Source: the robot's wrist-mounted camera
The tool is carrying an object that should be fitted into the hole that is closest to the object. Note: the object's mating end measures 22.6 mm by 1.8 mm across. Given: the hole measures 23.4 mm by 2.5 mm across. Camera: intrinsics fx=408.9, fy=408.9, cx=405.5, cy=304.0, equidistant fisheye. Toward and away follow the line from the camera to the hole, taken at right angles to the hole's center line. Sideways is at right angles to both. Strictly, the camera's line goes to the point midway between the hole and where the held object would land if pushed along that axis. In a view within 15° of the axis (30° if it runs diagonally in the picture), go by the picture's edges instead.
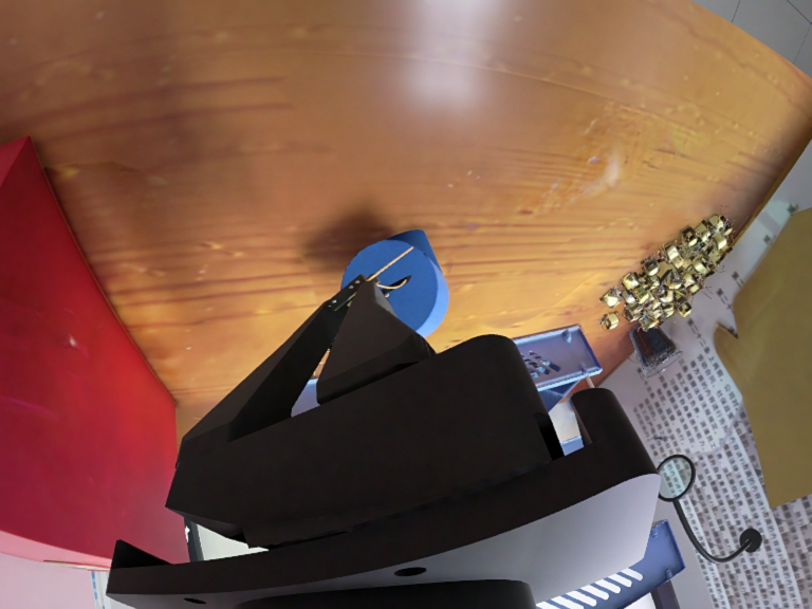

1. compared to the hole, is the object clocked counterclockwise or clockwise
counterclockwise

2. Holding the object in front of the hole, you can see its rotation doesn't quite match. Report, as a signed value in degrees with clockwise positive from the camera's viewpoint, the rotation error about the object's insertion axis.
-11 degrees

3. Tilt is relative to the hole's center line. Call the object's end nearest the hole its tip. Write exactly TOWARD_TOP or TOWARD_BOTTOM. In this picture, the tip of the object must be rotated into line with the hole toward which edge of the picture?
TOWARD_BOTTOM

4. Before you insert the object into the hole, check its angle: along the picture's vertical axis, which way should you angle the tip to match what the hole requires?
Down

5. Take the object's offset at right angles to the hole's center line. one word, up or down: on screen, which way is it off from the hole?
down

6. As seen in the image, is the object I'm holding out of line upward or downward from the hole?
downward

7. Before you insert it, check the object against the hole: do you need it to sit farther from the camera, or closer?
Farther

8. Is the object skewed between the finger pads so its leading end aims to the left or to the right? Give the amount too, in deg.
Can't tell exactly from this view: probably between 13° left and 42° right. A closer look or another angle would help.

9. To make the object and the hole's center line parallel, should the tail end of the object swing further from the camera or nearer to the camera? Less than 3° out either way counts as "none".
Further

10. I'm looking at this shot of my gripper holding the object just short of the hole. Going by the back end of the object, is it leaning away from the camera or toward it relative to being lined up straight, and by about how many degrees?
Toward the camera, 10°

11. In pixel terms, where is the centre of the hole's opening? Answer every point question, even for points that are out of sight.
(387, 289)

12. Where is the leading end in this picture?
(386, 295)

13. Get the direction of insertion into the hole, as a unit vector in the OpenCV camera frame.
[0.26, 0.11, 0.96]

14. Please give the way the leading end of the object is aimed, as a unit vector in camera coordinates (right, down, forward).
[0.17, -0.09, 0.98]

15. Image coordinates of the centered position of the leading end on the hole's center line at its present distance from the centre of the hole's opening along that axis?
(371, 282)

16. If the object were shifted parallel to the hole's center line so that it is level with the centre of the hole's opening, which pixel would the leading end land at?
(400, 301)
